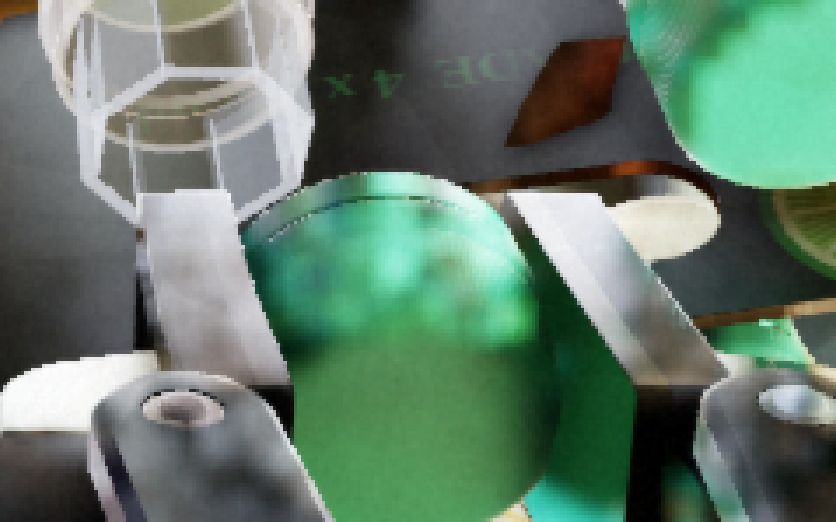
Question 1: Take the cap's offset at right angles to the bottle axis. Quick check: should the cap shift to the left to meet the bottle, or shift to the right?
It should shift to the left.
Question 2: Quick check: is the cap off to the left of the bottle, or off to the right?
It's off to the right.
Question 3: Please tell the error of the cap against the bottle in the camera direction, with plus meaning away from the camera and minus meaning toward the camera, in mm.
+3.7 mm
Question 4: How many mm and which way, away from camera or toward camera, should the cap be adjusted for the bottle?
3.7 mm toward the camera.
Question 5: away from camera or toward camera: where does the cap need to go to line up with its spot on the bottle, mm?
toward camera, 3.7 mm
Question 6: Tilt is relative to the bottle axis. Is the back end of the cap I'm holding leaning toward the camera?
Yes.
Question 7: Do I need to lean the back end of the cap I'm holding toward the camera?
No.
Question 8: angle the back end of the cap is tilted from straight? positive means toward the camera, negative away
+8°
